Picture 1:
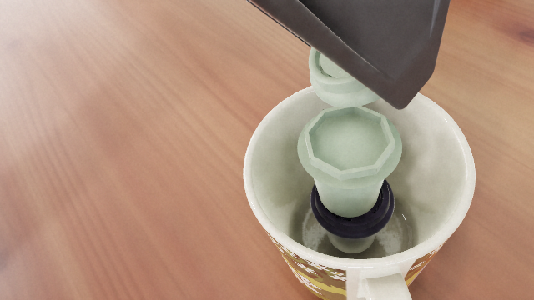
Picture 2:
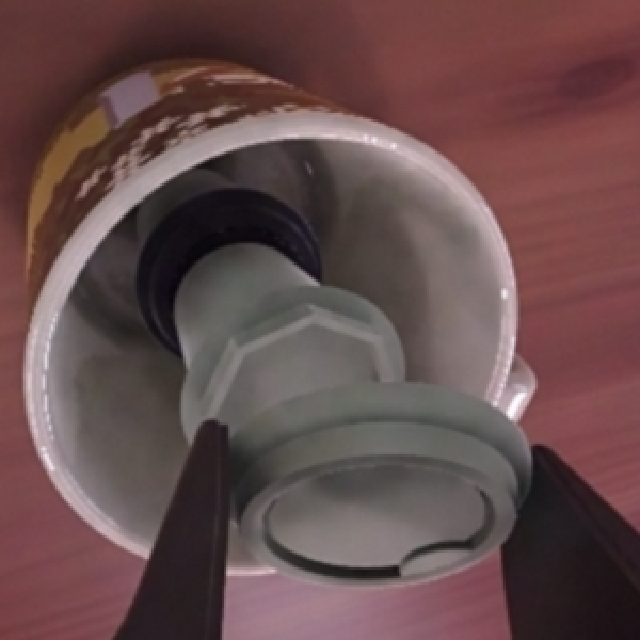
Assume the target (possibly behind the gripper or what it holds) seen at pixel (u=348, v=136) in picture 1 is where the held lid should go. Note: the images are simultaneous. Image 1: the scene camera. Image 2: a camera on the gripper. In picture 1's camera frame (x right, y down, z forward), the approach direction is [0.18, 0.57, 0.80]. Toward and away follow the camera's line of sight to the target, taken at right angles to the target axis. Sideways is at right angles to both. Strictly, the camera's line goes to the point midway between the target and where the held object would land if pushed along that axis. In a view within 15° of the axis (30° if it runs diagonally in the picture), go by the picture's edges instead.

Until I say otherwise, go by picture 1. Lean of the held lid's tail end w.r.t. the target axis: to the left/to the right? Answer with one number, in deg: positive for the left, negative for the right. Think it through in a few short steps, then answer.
Leading end at (367,54)
10 mm back along its center line: (350,30)
If it were straight, that would be at (369,24)
The difference has a component of 18.8 px to the left
At about 3.92 px/mm, that's 18.8 / 3.92 = 4.8 mm
Its tail end leans asin(4.8 / 10) = 29° that way, so its leading end points to the right
=> 29
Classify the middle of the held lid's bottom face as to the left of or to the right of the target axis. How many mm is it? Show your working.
Leading end at (367,54), target at (348,136)
Gap along the axis ≈ 29.7 mm
Pushed straight on, it lands at (364,120)
Its miss has a component of 15.6 px to the right
Scale that way ≈ 3.0 px/mm
Offset = 15.6 / 3.0 = 5.2 mm
=> Right, 5.2 mm
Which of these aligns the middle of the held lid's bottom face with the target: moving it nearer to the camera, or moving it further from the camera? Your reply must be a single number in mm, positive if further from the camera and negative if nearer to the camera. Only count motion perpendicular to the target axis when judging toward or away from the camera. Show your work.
Picture 1: leading end at (367,54), target at (348,136)
Picture 2: leading end at (374,473), target at (307,408)
Let g be the gap along the axis, d the offset away from picture 1's camera, and s the offset to the right in picture 1
s ≈ 5.2 mm
In picture 1 it looks 23.4 mm out along the axis: 0.6 g + 0.8 d - 0.03 s = 23.4
In picture 2 it looks 10.6 mm out along the axis: 0.59 g - 0.76 d - 0.28 s = 10.6
Solving: g = 29.7 mm, d = 7.2 mm
=> -7.2
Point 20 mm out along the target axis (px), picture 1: (348,96)
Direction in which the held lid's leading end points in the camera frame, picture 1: [0.63, 0.47, 0.62]
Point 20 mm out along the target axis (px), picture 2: (356,484)
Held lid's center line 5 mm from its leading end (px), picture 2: (376,512)
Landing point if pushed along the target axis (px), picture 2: (295,358)
